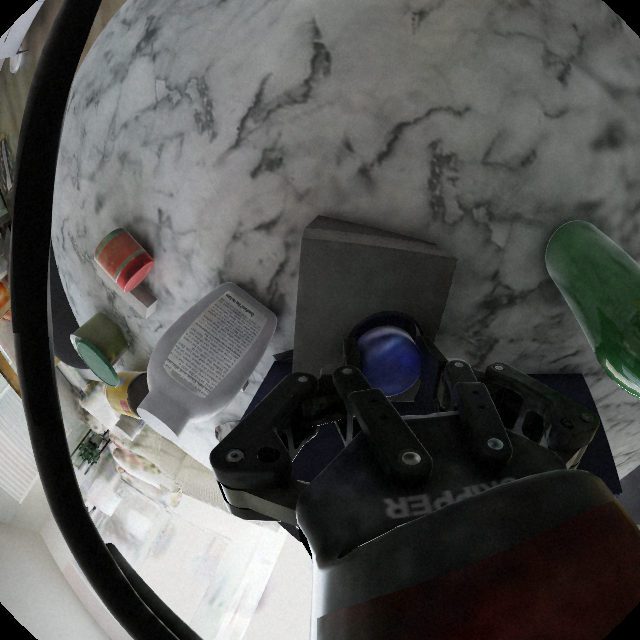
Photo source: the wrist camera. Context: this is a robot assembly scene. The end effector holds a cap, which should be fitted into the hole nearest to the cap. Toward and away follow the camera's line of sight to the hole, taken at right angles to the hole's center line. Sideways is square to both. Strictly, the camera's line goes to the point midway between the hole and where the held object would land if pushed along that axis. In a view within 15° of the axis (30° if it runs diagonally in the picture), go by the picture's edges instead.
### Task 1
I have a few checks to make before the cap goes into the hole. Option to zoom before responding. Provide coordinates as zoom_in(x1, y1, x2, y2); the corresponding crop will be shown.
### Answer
zoom_in(310, 290, 440, 420)
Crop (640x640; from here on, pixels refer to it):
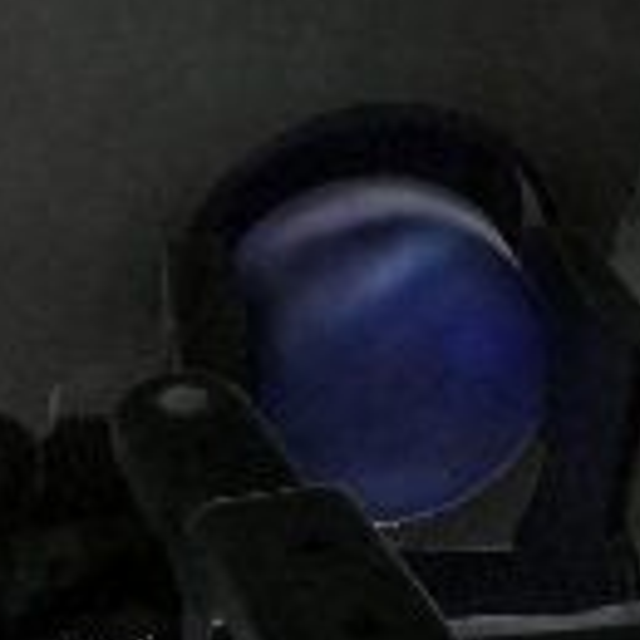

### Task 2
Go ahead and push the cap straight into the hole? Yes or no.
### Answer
No. Tilt the cap's back end 5.1° away from the camera, pivoting on its leading end. Shift the cap 2 mm right and 3 mm toward the camera. Then slide it straight in.

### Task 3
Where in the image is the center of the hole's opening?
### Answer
(371, 282)

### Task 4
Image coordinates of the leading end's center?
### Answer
(363, 322)

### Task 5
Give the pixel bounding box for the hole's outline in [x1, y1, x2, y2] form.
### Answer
[190, 116, 545, 426]

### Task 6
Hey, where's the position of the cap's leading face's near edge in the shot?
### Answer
(315, 183)

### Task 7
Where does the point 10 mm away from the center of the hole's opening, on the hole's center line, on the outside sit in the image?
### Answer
(388, 328)

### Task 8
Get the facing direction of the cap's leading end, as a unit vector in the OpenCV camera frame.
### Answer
[0.02, -0.37, 0.93]

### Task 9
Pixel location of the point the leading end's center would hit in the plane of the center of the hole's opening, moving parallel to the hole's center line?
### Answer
(359, 308)

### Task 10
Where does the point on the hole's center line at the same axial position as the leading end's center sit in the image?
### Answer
(376, 295)
